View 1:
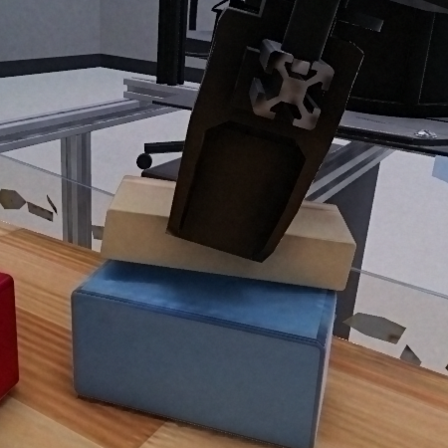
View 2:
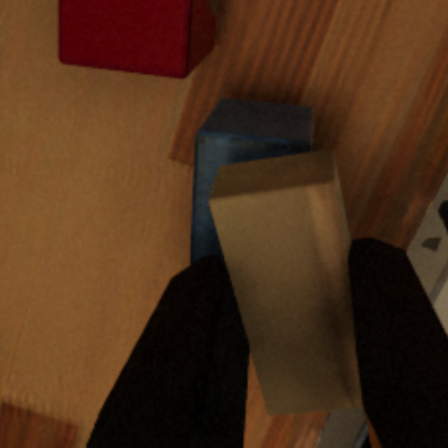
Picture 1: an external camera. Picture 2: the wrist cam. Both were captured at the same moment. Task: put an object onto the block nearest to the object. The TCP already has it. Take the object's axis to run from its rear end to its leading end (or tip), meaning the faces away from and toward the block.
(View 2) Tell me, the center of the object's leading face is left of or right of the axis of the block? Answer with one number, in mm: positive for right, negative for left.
14

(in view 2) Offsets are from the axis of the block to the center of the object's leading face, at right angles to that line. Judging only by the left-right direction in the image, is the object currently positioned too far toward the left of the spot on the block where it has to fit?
No
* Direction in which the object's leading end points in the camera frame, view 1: [-0.15, 0.92, 0.37]

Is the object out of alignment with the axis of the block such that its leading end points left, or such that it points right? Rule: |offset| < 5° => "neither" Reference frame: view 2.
neither
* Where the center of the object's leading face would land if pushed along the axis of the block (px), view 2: (301, 258)
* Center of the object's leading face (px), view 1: (222, 252)
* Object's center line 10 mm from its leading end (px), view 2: (298, 299)

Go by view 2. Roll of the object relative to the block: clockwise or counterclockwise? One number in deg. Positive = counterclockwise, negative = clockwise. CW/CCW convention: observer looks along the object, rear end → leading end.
16
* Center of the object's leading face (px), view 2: (300, 267)
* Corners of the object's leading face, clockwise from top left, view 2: (219, 163), (333, 147), (372, 358), (273, 369)

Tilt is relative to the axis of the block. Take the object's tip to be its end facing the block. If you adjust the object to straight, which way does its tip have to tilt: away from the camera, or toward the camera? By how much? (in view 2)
Away from the camera, 4 degrees
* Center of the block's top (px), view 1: (208, 288)
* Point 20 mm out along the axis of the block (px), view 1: (214, 211)
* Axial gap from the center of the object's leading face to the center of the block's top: 4 mm
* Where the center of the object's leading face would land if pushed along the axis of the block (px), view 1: (221, 264)
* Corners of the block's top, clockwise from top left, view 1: (68, 289), (119, 245), (337, 286), (325, 345)
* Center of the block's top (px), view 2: (244, 254)
